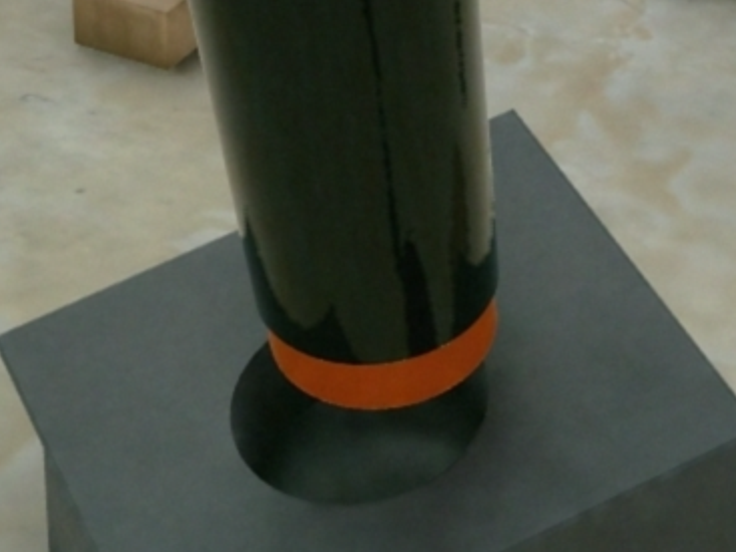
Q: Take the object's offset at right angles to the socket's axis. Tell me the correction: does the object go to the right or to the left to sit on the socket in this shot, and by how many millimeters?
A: To the left, 5.8 millimeters

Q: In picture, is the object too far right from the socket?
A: Yes

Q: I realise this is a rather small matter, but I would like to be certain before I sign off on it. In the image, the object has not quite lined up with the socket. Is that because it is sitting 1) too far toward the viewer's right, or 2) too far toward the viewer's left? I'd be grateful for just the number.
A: 1

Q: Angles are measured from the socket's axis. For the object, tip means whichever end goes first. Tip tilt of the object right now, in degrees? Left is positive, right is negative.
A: +4.2°

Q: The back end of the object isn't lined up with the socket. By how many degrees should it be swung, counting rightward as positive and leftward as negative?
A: -4.2°

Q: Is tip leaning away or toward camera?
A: toward

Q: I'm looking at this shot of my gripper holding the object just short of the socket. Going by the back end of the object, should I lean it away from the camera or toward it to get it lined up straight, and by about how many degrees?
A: Toward the camera, 4.1°
